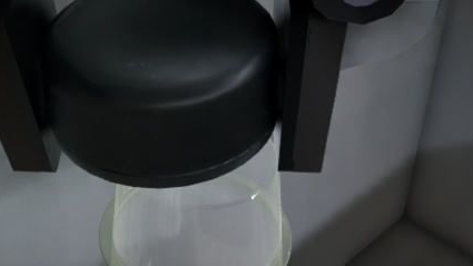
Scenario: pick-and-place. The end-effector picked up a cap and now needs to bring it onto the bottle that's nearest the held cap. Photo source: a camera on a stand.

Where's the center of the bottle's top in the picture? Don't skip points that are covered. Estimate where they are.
(198, 151)
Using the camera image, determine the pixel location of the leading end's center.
(163, 103)
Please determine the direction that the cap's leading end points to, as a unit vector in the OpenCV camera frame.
[0.07, 0.84, 0.54]
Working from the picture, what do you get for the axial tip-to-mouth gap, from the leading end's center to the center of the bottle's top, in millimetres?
14 mm
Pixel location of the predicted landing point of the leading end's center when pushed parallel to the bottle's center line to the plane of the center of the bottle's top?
(164, 167)
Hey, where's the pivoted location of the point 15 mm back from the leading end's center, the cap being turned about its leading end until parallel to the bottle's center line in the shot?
(162, 26)
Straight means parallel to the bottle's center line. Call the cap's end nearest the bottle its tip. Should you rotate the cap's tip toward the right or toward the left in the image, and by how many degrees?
Toward the left, 3°
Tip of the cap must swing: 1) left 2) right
1
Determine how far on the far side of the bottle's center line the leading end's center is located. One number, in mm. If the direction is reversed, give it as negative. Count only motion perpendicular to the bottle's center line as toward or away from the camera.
-5
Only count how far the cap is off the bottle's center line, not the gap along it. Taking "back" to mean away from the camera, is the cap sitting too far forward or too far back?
too far forward
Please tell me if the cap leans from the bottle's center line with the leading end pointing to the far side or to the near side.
Far side
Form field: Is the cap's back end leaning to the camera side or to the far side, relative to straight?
The back end leans 7° to the camera side.
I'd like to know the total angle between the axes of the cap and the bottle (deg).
8°
